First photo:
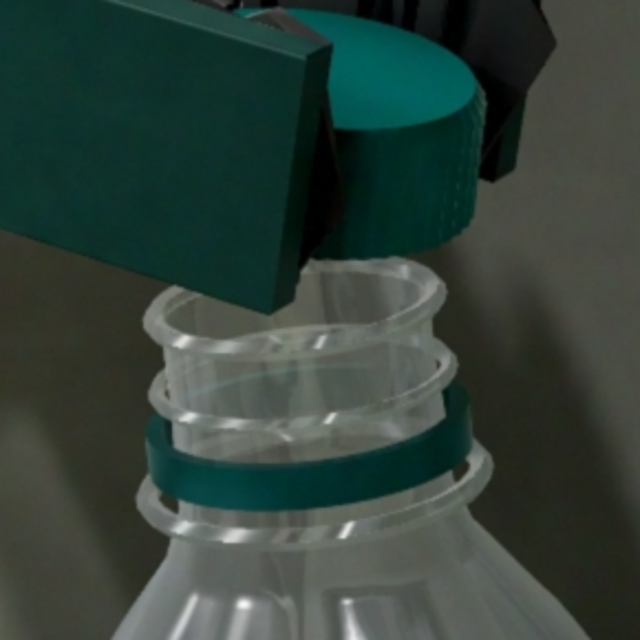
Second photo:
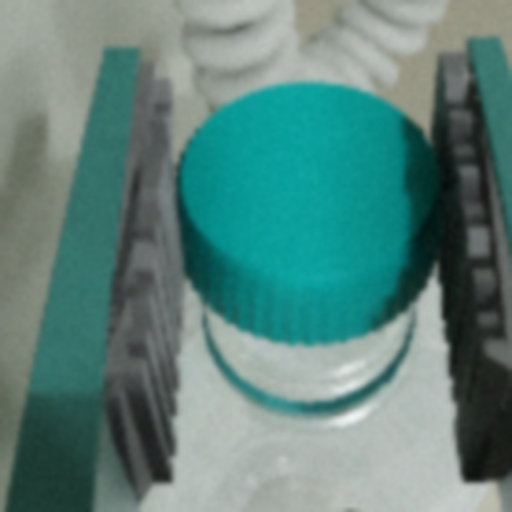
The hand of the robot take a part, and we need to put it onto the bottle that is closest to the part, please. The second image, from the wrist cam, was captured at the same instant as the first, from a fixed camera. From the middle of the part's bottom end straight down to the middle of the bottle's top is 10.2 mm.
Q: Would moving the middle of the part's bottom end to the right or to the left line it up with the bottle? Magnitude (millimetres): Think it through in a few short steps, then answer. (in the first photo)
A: Leading end at (299, 189), bottle at (293, 295)
Gap along the axis ≈ 10.2 mm
Pushed straight on, it lands at (311, 296)
Its miss has a component of 17.4 px to the right
Scale that way ≈ 10.97 px/mm
Offset = 17.4 / 10.97 = 1.6 mm
So: left, 1.6 mm

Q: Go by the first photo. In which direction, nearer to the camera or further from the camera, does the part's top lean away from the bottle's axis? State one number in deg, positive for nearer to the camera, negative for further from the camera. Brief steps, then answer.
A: If it were straight, the part would be seen about 74° from end-on
It's seen about 68° from end-on
Its top leans 74 - 68 = 6° nearer to the camera, so its leading end points further from the camera
So: 6

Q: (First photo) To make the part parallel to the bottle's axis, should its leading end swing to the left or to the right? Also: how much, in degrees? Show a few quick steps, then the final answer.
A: Leading end at (299, 189)
10 mm back along its center line: (311, 87)
If it were straight, that would be at (287, 83)
The difference has a component of 23.4 px to the right
At about 11.11 px/mm, that's 23.4 / 11.11 = 2.1 mm
Its top leans asin(2.1 / 10) = 12° that way, so its leading end points to the left
So: right, 12°
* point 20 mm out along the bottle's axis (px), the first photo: (269, 85)
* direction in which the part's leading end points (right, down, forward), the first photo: [-0.09, 0.92, 0.38]
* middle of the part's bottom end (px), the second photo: (309, 235)
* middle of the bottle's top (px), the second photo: (309, 279)
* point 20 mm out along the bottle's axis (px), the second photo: (311, 215)
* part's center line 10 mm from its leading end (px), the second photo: (308, 182)
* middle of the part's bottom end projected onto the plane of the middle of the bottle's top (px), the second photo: (308, 266)

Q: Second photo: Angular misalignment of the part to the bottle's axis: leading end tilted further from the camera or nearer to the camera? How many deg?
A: nearer, 14°

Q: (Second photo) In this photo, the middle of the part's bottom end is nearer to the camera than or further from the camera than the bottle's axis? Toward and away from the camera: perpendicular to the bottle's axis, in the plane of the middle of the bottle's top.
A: further

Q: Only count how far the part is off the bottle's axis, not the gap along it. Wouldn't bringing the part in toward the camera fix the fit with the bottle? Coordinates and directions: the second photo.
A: Yes

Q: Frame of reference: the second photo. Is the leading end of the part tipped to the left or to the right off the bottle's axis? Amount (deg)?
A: right, 1°

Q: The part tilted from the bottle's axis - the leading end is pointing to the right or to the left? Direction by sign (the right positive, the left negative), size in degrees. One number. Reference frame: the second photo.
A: 1
